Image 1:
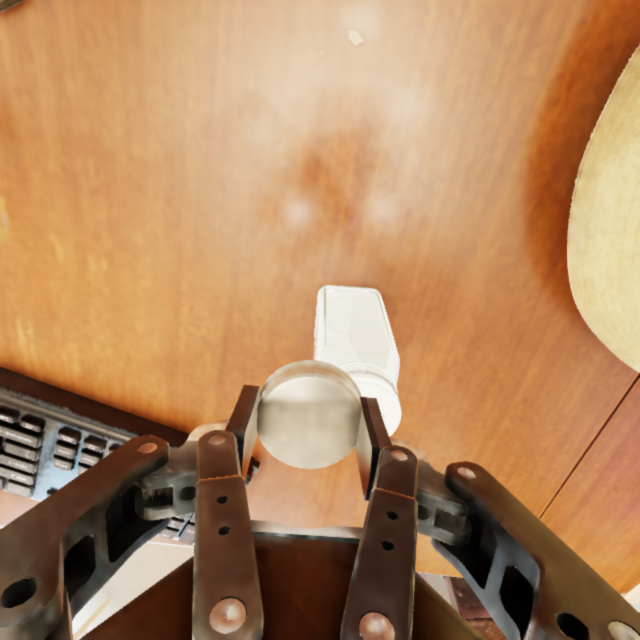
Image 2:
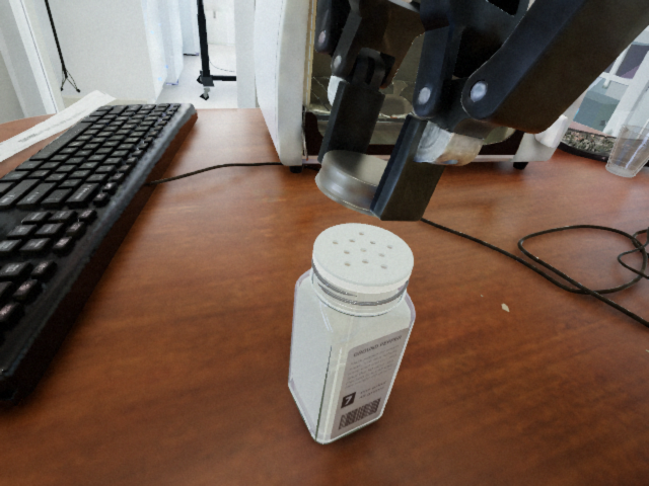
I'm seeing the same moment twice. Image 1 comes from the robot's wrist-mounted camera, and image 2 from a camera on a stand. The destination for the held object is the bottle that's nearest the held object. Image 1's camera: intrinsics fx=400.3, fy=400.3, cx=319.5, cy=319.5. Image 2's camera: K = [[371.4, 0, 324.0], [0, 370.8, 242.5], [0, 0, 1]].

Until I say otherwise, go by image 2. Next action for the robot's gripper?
Tilt the held object's back end 9° to the left and 8° nearer to the camera, pivoting on its leading end. Move the held object 4 mm to the right and 26 mm nearer to the camera. Then push it straight on.
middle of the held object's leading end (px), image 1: [310, 408]
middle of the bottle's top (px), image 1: [358, 417]
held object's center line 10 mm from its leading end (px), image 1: [309, 421]
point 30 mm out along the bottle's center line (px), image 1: [364, 469]
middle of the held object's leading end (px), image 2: [364, 194]
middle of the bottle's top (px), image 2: [363, 249]
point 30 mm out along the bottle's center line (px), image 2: [377, 180]
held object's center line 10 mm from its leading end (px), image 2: [372, 173]
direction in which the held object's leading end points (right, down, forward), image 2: [-0.28, 0.84, 0.47]
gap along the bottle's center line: 11 mm
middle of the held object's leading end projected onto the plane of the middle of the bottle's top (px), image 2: [360, 215]
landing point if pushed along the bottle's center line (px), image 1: [311, 392]
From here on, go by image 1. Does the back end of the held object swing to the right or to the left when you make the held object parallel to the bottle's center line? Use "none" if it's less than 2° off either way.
none
